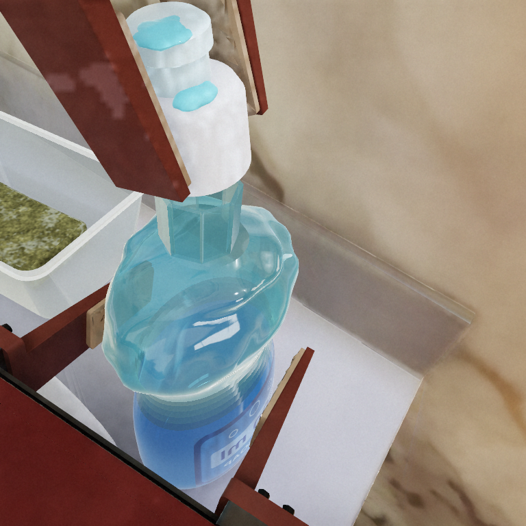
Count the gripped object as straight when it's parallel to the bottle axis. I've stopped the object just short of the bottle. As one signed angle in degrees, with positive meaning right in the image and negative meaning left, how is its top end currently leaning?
-9°
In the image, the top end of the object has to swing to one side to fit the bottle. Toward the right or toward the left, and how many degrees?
Toward the right, 9°
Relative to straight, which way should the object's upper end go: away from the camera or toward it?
Its upper end should go away from the camera.
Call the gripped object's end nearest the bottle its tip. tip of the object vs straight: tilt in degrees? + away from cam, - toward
+3°
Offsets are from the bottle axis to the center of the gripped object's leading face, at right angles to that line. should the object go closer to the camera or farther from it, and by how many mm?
closer to the camera, 6 mm
